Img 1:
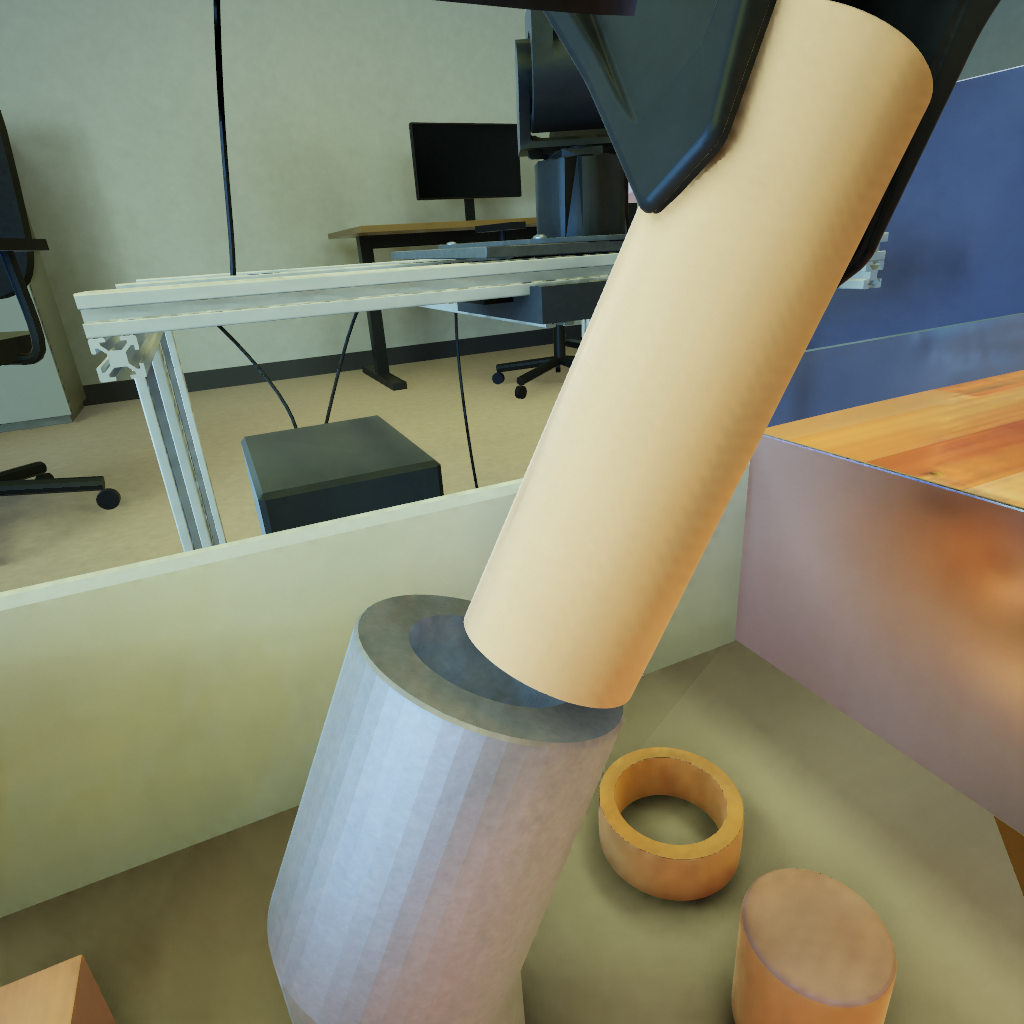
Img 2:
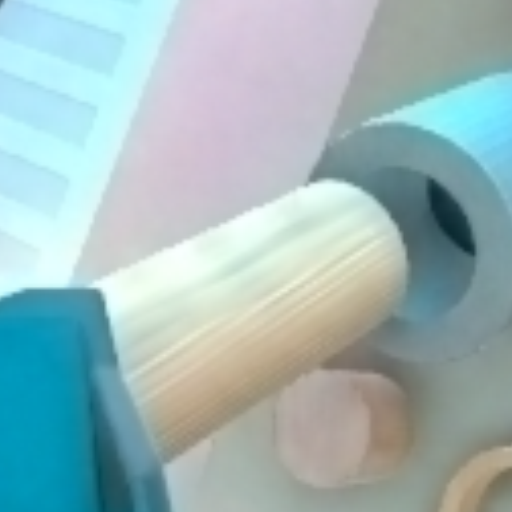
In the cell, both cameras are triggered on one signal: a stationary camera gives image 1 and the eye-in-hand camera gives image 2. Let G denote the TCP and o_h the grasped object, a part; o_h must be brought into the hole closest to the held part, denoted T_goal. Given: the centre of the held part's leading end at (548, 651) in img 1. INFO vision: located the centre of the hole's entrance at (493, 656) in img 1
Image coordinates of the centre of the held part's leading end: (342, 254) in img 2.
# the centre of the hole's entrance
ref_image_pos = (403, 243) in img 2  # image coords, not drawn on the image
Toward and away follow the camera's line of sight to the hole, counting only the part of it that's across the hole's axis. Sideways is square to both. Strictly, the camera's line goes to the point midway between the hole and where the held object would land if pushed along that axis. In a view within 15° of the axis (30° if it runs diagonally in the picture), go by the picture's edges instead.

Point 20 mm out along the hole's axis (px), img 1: (530, 551)
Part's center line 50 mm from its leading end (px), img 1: (682, 360)
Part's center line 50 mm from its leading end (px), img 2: (163, 353)
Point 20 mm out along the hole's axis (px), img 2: (349, 275)
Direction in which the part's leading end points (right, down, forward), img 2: [0.61, -0.22, 0.76]
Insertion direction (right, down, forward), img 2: [0.57, -0.18, 0.80]
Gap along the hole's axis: 7 mm
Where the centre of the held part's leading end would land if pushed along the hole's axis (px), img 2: (360, 244)
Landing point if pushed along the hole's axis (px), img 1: (534, 686)

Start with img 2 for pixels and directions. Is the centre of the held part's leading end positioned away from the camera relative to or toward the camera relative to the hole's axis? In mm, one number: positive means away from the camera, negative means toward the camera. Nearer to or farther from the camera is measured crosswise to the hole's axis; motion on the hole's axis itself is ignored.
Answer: 9

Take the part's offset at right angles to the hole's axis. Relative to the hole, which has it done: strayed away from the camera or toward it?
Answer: away

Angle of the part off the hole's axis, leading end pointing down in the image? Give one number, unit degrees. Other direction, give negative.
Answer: 0

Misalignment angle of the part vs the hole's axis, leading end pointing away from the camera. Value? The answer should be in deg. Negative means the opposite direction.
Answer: -4

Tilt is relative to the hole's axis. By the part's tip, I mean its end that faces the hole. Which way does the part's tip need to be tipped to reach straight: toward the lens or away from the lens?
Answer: Away from the lens, by 4°.

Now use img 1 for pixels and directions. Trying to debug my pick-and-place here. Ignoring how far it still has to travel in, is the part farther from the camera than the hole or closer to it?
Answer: Closer

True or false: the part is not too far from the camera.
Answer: True
